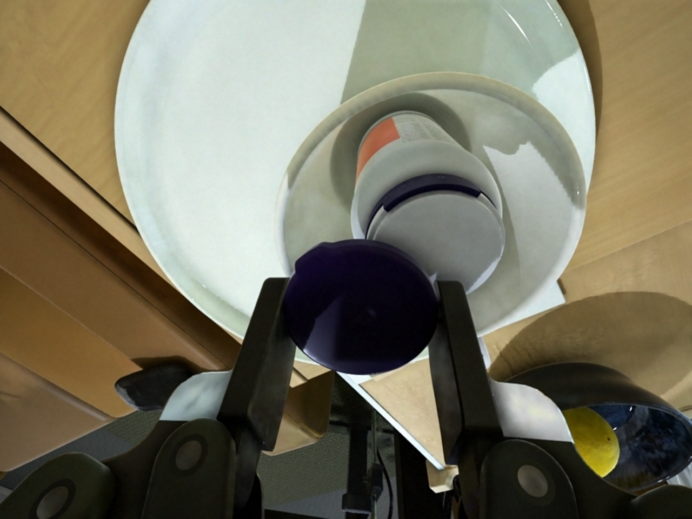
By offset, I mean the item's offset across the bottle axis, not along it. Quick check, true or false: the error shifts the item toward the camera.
False
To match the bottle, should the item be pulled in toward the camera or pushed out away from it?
Pulled in
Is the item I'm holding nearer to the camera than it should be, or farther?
It's farther than it should be.
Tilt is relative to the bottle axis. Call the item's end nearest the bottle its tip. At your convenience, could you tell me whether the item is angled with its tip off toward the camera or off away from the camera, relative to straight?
Away
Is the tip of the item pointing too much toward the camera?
No
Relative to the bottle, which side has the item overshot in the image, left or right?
Left
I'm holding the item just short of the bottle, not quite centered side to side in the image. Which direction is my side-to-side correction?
Rightward.
